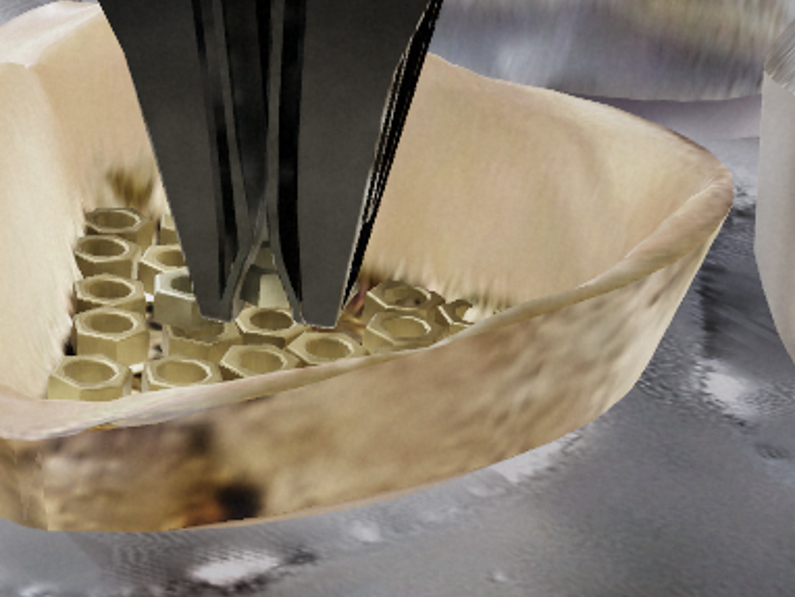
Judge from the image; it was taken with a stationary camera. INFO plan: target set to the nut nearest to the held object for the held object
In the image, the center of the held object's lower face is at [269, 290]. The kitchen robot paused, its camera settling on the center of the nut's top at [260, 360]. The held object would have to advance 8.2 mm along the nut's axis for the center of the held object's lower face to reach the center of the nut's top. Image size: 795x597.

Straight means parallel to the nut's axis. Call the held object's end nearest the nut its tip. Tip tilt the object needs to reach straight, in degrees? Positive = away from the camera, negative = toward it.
-3°
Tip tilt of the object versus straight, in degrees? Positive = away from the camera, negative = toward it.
+3°
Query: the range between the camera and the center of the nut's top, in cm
20.4 cm
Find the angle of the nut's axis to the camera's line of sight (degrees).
64 degrees
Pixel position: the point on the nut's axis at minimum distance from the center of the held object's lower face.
[268, 288]
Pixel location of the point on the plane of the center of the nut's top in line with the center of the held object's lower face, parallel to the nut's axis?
[261, 361]
